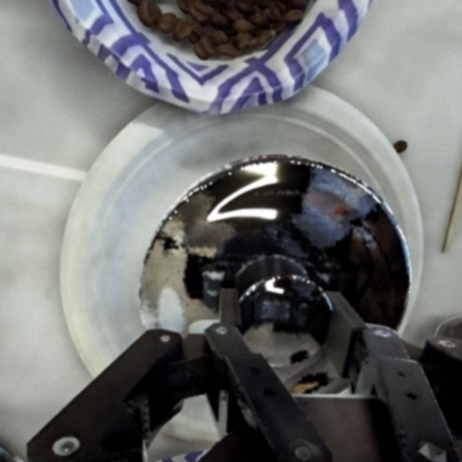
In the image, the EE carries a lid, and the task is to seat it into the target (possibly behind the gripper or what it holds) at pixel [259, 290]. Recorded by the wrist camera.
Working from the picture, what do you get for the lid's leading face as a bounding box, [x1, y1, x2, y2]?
[143, 155, 395, 395]
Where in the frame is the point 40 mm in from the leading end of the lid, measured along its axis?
(282, 324)
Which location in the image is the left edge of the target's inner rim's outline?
(89, 299)
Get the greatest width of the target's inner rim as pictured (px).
332 px
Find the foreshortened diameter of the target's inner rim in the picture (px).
303 px
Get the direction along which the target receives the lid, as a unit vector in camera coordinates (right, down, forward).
[-0.19, -0.35, 0.92]
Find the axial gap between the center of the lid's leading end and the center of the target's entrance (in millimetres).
33.5 mm
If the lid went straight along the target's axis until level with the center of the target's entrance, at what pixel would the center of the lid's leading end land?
(251, 276)
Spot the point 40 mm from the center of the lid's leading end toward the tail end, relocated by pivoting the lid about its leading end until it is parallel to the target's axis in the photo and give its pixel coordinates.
(299, 318)
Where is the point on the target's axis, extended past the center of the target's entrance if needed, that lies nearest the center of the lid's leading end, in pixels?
(277, 307)
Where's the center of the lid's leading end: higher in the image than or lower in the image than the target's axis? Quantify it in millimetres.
Higher, 8.9 mm
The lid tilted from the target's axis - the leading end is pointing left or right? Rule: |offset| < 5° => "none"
Right
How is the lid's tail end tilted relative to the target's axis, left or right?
Left
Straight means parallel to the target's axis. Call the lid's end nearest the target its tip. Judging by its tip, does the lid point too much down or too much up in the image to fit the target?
up
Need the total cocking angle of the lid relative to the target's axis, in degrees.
10.6°
